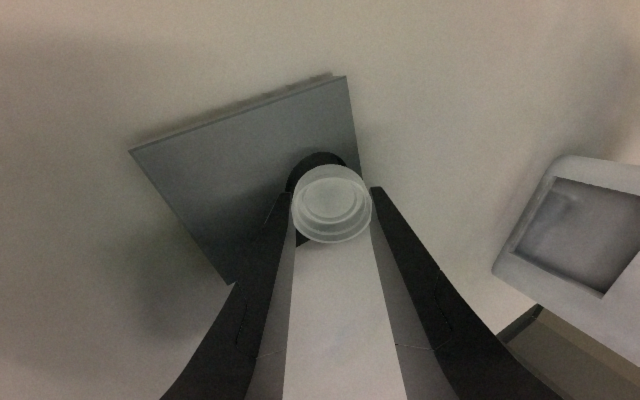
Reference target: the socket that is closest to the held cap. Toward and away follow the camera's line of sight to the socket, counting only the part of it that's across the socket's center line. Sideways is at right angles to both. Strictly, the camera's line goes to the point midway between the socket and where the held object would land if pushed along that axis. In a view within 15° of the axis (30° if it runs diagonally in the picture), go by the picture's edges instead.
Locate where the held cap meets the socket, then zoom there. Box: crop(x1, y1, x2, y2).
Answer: crop(240, 120, 390, 270)
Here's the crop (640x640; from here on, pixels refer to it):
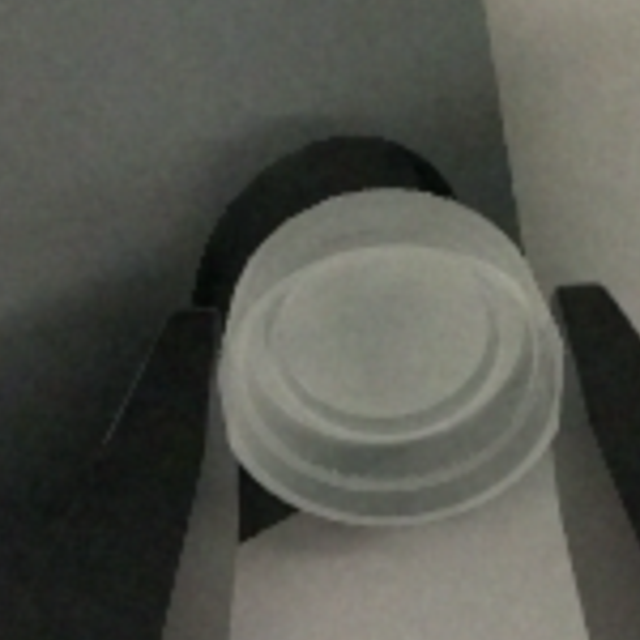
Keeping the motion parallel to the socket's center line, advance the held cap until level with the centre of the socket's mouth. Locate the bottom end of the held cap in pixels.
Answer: [334, 288]
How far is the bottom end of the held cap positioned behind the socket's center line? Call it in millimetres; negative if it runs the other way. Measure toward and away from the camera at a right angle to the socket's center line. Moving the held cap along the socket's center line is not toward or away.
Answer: -0.6
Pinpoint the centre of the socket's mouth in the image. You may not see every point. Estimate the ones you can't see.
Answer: [339, 289]
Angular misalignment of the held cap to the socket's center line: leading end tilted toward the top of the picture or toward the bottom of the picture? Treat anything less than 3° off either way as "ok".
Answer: Up
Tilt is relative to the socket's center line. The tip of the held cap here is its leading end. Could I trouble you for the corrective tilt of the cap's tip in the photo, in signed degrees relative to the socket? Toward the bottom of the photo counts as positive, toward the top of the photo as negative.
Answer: +24°
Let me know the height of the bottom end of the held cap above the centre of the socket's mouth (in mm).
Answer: 10.5
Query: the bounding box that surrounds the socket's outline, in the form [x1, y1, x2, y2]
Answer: [194, 136, 467, 426]
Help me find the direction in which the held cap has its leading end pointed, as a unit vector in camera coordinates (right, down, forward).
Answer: [-0.02, -0.56, 0.83]
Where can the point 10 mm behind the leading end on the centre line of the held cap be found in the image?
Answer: [390, 388]
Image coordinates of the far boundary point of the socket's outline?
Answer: [431, 358]
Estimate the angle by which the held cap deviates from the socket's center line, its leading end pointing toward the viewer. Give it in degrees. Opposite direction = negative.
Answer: -15
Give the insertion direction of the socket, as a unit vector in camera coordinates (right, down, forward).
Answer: [-0.46, -0.39, 0.80]
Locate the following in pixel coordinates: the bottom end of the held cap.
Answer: [384, 326]
